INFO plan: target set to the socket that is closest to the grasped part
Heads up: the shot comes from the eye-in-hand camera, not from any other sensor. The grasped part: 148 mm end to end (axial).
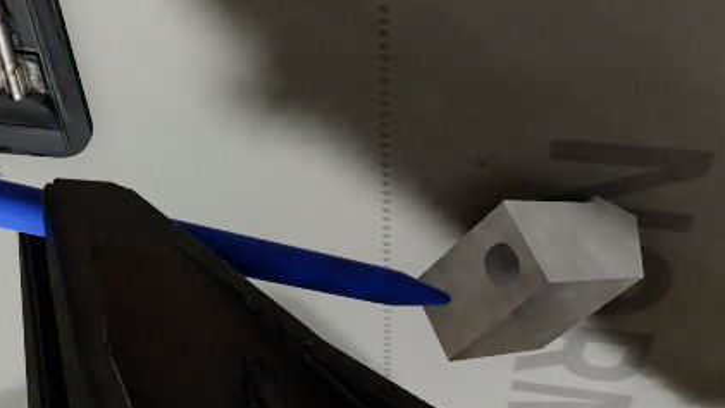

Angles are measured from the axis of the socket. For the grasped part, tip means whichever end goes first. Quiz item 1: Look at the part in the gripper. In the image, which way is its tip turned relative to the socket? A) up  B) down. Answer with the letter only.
B
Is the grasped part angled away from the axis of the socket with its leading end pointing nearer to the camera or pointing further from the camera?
Nearer
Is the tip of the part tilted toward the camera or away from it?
toward
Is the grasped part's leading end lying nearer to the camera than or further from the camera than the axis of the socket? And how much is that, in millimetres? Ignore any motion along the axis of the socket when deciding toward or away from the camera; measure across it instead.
3 mm further
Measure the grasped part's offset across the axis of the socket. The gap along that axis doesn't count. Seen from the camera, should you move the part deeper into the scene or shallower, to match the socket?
Shallower
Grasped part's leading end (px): [449, 299]
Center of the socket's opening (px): [501, 264]
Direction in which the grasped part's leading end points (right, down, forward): [0.84, 0.25, 0.48]
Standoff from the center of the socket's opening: 12 mm
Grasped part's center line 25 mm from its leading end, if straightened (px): [343, 307]
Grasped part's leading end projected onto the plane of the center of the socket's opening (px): [492, 296]
